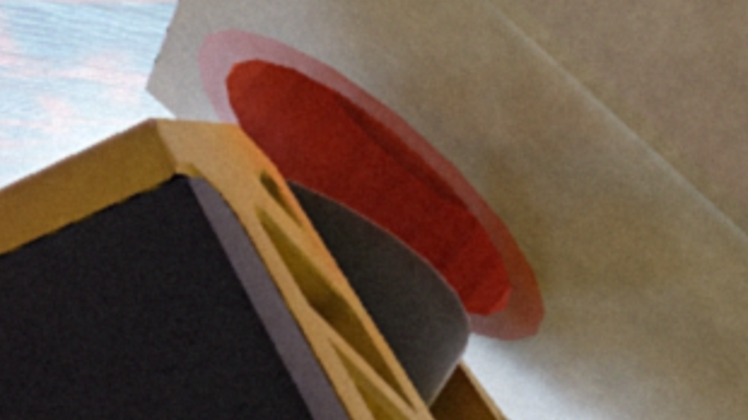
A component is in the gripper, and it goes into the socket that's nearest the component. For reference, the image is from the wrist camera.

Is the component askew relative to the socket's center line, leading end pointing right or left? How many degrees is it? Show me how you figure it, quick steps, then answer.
Leading end at (322,253)
10 mm back along its center line: (260,367)
If it were straight, that would be at (235,352)
The difference has a component of 28.3 px right
At about 13.65 px/mm, that's 28.3 / 13.65 = 2.1 mm
Its rear end leans asin(2.1 / 10) = 12° that way, so its leading end points left
Final answer: left, 12 degrees
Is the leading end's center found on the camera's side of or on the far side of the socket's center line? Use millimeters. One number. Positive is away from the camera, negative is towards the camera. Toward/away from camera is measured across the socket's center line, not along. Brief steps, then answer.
Leading end at (322,253), socket at (362,192)
Gap along the axis ≈ 4.9 mm
Pushed straight in, it lands at (363,207)
Its miss has a component of 11.3 px away from the camera
Scale that way ≈ 4.17 px/mm
Offset = 11.3 / 4.17 = 2.7 mm
Final answer: 2.7
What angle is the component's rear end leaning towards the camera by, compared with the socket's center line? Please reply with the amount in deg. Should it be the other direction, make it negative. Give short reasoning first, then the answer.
If it were straight, the component would be seen about 74° from end-on
It's seen about 72° from end-on
Its rear end leans 74 - 72 = 2° towards the camera, so its leading end points away from the camera
Final answer: 2
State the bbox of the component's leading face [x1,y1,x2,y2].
[173, 156, 477, 342]
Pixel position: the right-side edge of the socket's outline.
(500,312)
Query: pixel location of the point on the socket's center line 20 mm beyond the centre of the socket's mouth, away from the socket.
(185,393)
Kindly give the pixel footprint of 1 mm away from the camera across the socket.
4.3
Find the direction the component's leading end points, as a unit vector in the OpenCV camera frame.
[0.47, -0.83, 0.31]
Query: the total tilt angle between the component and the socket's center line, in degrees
12 degrees
